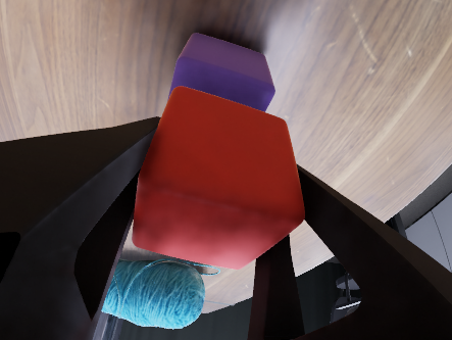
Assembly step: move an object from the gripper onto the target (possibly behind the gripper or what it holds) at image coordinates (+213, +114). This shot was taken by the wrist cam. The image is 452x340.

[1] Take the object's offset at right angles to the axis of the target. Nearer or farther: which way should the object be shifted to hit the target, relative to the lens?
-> Nearer
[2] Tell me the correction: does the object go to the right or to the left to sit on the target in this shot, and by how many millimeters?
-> To the left, 2.3 millimeters
